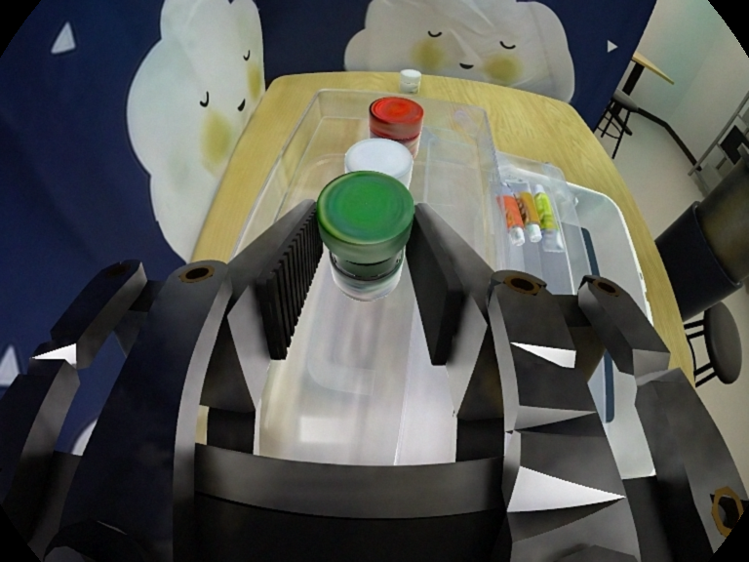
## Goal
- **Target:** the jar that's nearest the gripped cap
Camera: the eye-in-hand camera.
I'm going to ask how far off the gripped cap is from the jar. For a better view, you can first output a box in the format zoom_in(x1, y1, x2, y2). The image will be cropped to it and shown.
zoom_in(270, 160, 410, 300)
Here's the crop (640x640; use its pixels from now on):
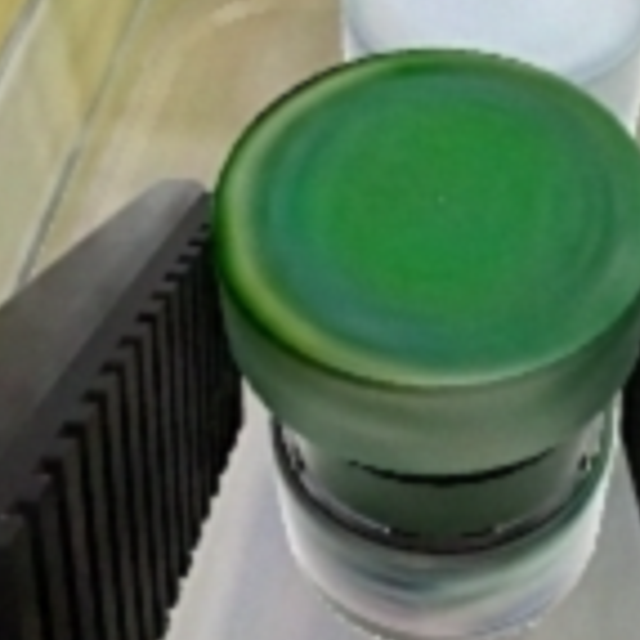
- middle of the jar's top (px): (442, 347)
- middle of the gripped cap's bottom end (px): (435, 293)
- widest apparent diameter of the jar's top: 320 px
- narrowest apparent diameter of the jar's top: 257 px
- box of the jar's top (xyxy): [282, 225, 601, 486]
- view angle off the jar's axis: 35°
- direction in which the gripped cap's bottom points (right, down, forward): [-0.03, 0.44, 0.90]
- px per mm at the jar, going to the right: 11.5
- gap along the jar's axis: 11.1 mm
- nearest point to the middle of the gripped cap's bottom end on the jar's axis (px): (442, 267)
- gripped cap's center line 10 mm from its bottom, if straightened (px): (435, 211)
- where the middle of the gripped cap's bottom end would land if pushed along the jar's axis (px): (436, 372)
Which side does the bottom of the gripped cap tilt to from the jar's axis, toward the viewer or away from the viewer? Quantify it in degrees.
0°
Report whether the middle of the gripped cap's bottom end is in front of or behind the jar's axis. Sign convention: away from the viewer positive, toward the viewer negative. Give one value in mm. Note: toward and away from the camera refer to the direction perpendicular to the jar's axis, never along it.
-2.7
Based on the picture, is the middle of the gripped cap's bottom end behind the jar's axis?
no
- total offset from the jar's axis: 2.7 mm
